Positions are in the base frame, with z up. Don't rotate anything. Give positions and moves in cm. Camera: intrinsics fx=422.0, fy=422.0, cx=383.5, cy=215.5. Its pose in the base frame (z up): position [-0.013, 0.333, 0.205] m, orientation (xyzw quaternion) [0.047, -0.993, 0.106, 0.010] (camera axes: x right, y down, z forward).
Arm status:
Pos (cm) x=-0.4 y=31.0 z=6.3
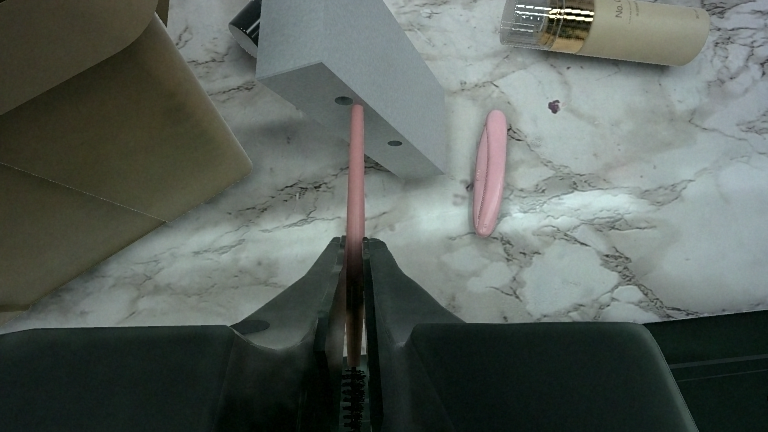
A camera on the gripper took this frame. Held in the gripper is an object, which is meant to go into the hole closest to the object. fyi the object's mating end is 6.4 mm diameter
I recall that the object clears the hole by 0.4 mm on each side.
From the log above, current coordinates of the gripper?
x=-0.4 y=31.0 z=6.3

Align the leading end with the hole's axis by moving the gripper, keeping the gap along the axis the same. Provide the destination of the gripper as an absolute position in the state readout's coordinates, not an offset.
x=0.1 y=31.0 z=6.5

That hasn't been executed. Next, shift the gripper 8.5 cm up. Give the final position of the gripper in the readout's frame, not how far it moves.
x=-0.4 y=31.0 z=14.8
